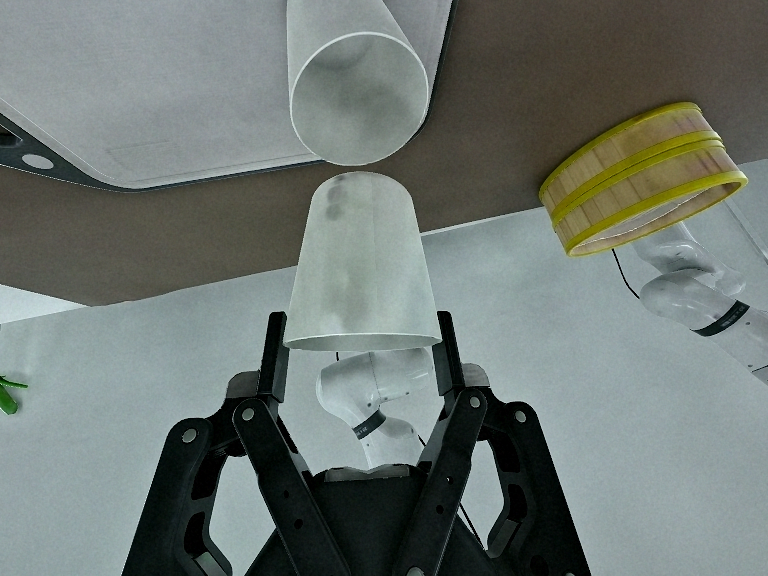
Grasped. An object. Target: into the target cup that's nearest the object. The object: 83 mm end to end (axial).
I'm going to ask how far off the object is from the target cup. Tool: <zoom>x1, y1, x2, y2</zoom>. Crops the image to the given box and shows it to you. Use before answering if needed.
<zoom>150, 0, 600, 450</zoom>
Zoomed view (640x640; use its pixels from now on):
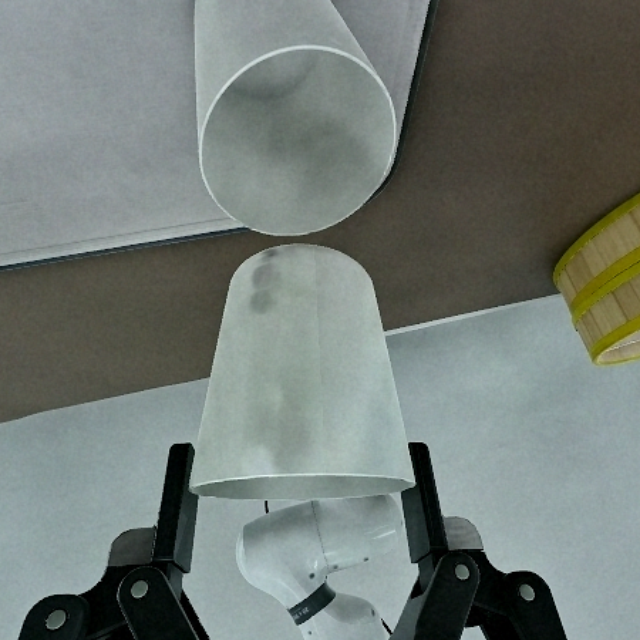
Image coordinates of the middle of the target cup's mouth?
[301, 162]
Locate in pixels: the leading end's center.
[302, 287]
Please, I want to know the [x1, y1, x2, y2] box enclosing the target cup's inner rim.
[202, 50, 392, 232]
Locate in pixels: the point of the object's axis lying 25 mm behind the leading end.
[303, 341]
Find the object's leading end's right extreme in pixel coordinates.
[367, 279]
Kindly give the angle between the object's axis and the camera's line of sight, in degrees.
55
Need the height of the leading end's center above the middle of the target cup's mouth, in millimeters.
39.7
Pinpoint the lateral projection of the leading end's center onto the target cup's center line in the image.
[326, 245]
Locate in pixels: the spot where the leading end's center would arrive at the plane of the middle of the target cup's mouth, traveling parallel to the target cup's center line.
[281, 211]
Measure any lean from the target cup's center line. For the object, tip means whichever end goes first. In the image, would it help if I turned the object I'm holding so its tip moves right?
No
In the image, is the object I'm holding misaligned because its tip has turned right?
Yes
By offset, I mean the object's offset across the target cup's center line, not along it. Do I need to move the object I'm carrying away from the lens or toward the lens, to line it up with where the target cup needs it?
I need to move it toward the lens.
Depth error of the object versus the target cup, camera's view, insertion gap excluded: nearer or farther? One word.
farther
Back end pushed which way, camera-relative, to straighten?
Away from the camera.
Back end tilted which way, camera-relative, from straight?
Toward the camera.
